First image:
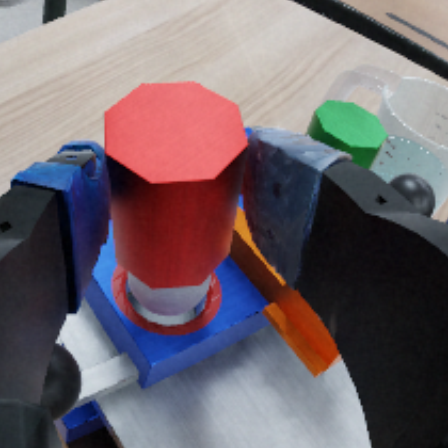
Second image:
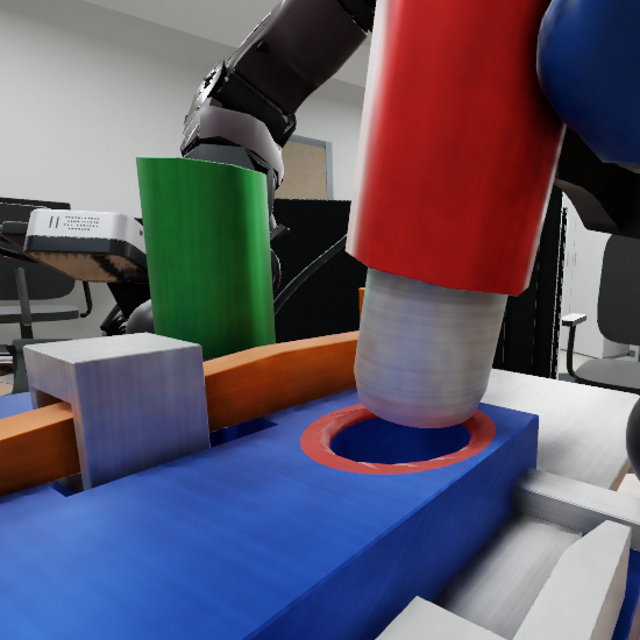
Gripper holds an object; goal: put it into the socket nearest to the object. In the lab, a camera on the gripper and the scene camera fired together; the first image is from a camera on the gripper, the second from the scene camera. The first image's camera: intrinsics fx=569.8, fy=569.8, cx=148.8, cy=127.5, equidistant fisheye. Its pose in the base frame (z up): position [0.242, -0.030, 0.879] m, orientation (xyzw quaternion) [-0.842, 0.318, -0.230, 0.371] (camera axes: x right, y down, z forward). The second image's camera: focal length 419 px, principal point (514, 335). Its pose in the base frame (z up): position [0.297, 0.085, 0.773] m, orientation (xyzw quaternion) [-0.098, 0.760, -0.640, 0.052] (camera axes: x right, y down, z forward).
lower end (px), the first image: (168, 284)
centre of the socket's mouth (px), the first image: (167, 287)
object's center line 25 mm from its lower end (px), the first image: (170, 236)
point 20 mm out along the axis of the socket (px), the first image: (180, 245)
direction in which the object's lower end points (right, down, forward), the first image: [0.01, 0.71, 0.71]
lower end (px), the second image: (418, 400)
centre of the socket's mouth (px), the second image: (403, 428)
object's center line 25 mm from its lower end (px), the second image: (443, 262)
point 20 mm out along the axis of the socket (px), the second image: (403, 317)
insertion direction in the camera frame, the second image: [-0.05, 0.98, 0.17]
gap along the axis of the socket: 5.0 mm
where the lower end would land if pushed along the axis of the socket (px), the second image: (418, 426)
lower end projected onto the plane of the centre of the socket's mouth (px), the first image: (165, 294)
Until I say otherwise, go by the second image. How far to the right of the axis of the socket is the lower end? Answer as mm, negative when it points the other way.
2.6
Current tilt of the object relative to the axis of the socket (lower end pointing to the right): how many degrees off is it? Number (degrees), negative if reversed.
-9
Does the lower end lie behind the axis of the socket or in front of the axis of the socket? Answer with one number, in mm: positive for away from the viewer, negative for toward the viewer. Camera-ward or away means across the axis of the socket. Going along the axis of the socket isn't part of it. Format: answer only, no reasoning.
0.3
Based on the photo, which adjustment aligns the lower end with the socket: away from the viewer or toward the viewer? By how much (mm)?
0.3 mm toward
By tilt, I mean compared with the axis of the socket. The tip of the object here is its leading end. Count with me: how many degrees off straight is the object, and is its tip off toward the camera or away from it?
7 degrees, away from the camera.
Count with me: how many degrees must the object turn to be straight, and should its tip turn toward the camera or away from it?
7 degrees, toward the camera.
